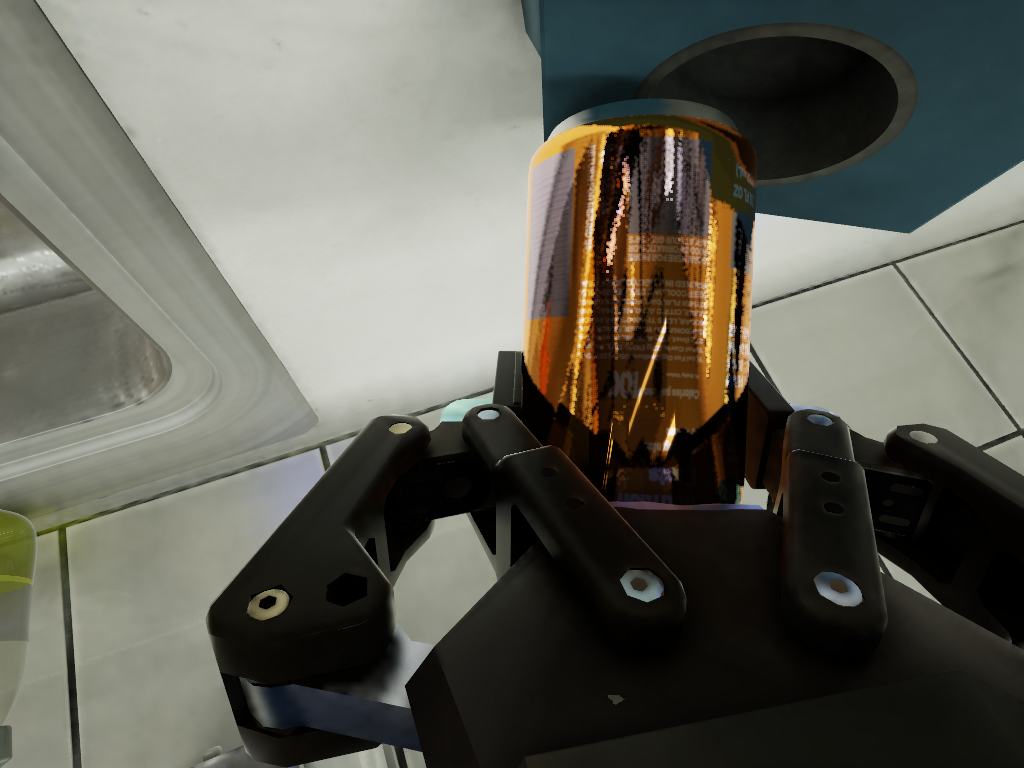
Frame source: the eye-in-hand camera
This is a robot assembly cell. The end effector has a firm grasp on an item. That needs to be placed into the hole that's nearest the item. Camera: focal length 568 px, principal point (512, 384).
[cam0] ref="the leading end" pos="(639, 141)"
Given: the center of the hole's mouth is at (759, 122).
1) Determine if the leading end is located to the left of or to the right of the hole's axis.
Left
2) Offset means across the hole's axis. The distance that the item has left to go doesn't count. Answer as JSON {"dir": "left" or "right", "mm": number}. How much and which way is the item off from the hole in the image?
{"dir": "left", "mm": 29.2}
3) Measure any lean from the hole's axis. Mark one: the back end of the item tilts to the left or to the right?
right
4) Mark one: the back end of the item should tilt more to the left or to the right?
left
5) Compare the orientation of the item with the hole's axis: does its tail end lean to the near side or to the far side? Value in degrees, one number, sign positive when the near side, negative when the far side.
-9
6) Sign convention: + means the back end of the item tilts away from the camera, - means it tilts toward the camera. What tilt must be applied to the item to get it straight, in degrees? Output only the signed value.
-9
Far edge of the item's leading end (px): (640, 174)
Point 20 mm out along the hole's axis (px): (749, 195)
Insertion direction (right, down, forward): [0.18, -0.98, 0.12]
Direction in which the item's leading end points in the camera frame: [0.03, -1.00, -0.01]
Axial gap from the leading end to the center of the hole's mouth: 7.5 mm
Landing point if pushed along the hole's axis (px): (643, 115)
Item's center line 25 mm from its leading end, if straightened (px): (624, 231)
